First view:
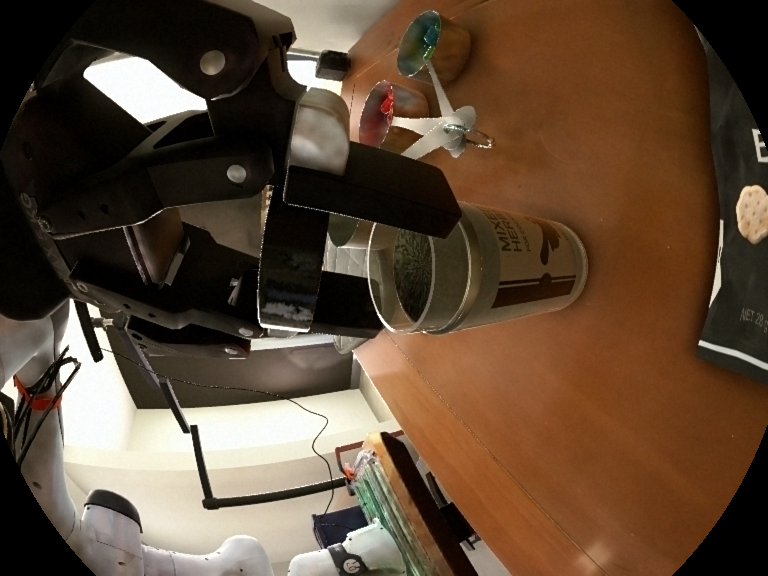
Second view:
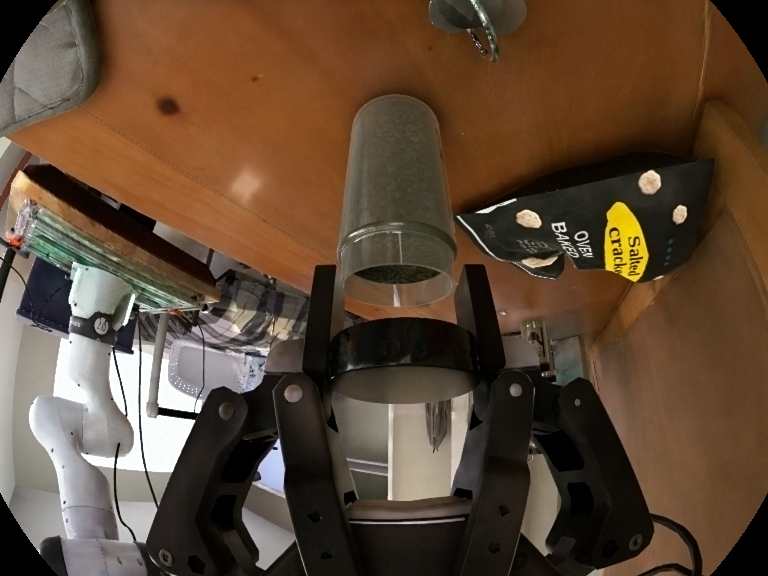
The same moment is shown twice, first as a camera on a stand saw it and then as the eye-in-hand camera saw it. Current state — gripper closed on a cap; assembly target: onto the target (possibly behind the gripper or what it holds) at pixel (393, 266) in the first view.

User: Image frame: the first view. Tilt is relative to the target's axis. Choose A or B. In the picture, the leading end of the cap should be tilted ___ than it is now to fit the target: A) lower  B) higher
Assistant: B

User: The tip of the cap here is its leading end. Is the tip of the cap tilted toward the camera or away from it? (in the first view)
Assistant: toward

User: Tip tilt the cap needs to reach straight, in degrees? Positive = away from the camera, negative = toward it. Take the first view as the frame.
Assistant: +8°

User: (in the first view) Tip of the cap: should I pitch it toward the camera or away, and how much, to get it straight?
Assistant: Away, 8°

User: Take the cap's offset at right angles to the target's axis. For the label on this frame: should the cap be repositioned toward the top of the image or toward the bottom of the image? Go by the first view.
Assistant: Bottom

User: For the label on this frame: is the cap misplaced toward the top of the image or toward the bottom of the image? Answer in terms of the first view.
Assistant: Top

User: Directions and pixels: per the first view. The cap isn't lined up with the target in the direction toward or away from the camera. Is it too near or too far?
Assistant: Too far

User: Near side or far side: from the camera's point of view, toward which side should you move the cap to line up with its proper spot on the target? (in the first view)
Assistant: Near side
